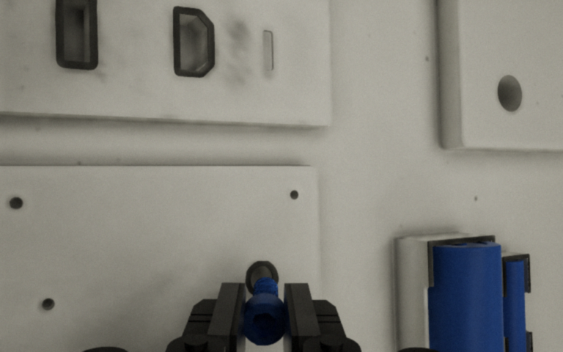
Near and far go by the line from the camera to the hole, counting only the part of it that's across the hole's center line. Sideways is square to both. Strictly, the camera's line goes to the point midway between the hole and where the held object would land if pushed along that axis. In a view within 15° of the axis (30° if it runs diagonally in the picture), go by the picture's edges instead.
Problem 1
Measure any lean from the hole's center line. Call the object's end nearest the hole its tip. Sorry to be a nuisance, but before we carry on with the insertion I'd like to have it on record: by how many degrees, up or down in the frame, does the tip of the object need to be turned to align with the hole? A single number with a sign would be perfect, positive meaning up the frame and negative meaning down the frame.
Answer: -19°
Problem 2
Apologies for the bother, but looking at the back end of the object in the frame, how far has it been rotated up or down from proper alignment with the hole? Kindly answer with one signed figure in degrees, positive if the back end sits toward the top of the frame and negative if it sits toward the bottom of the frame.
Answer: -19°
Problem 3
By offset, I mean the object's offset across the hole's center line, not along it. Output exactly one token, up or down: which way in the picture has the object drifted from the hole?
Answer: down
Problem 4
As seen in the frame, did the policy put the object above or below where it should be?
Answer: Below
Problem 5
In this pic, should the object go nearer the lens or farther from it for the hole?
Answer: Farther
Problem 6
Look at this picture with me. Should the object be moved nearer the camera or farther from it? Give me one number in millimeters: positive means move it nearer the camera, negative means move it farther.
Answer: -2.7 mm
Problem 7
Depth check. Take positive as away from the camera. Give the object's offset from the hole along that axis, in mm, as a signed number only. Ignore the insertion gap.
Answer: -2.7
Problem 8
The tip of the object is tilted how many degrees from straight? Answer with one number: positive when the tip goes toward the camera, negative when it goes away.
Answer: -23°
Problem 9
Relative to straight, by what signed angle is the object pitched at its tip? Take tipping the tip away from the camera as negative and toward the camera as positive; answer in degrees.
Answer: -23°
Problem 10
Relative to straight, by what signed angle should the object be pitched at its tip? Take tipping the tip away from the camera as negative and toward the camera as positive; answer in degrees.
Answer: +23°
